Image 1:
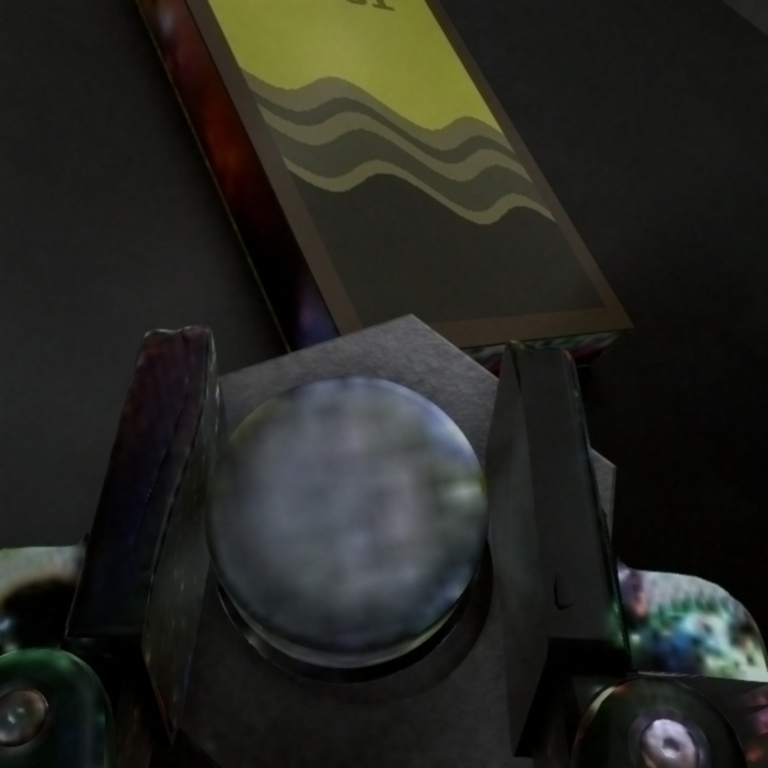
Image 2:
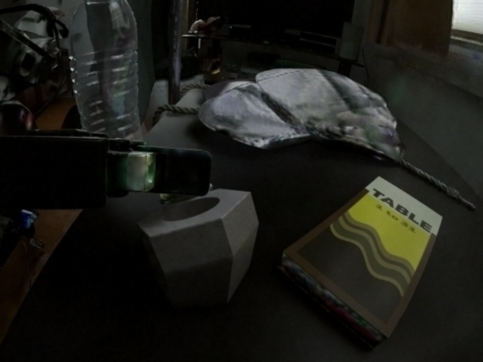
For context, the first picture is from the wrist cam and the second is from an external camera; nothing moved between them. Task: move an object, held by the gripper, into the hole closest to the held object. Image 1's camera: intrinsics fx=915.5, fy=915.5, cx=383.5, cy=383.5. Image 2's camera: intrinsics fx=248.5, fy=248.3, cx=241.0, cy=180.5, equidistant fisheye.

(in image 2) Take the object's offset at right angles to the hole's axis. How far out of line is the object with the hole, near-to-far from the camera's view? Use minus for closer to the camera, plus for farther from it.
+2.9 mm
